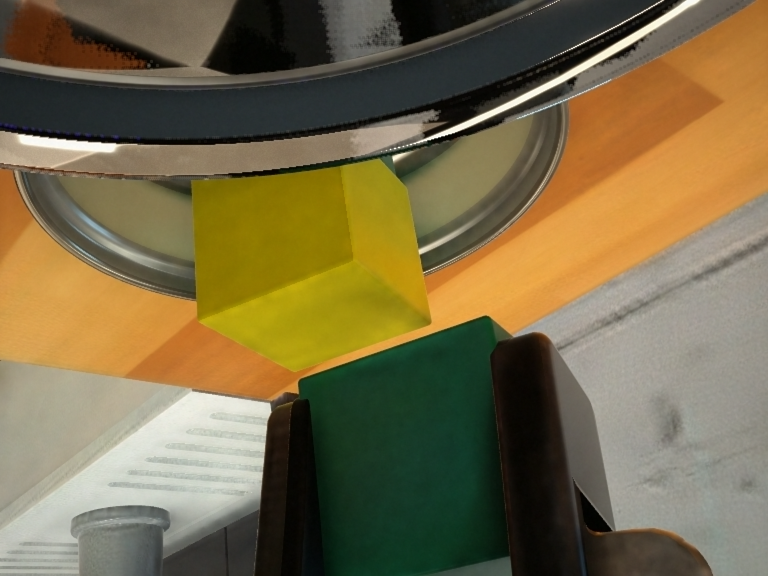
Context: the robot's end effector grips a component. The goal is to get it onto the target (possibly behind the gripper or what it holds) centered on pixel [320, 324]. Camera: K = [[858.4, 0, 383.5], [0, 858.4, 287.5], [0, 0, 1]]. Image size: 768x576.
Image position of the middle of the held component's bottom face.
(433,374)
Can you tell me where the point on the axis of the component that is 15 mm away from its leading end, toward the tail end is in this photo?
(451,475)
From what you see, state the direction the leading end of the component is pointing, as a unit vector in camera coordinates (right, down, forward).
[-0.14, -0.88, 0.45]
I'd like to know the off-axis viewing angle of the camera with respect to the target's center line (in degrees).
64.0
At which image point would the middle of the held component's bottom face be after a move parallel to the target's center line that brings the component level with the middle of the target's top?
(415,275)
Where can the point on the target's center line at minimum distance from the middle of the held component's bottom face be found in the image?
(331,418)
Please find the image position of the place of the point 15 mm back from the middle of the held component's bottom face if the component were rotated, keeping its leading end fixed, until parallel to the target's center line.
(451,475)
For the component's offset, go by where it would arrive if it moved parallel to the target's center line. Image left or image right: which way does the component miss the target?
Image right
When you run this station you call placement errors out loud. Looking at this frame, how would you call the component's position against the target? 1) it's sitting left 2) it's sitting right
2
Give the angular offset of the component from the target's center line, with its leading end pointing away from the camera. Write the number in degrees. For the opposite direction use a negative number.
-1.3
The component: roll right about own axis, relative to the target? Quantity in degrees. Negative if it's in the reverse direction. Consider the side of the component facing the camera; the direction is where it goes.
-1.5
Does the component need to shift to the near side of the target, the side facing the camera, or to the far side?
far
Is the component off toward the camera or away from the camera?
toward the camera
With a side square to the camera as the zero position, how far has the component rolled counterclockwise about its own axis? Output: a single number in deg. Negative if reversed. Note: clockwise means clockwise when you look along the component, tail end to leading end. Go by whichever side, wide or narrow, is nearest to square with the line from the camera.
21.8
